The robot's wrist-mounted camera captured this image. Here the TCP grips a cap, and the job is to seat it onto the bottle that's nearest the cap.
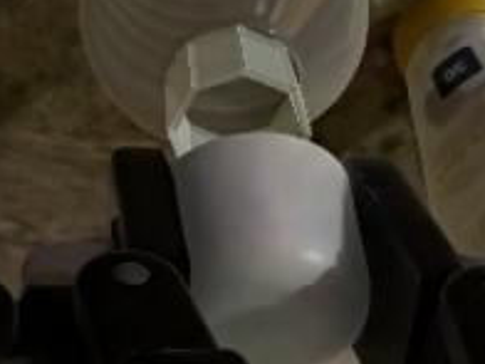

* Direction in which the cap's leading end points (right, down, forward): [0.01, -0.70, 0.71]
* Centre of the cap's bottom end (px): (250,204)
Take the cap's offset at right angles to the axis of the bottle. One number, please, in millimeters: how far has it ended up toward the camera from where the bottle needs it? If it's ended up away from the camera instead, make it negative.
+2 mm
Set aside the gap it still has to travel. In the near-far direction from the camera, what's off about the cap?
It's too near the camera.
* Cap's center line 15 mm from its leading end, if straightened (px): (258,261)
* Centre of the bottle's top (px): (239,133)
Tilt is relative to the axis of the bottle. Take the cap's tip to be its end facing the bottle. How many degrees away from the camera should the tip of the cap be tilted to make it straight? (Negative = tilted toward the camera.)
16°
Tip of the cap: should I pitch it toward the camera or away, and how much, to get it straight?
Away, 16°
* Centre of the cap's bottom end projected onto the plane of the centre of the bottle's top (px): (238,124)
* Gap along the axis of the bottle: 26 mm
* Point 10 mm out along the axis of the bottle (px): (243,162)
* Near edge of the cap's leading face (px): (239,131)
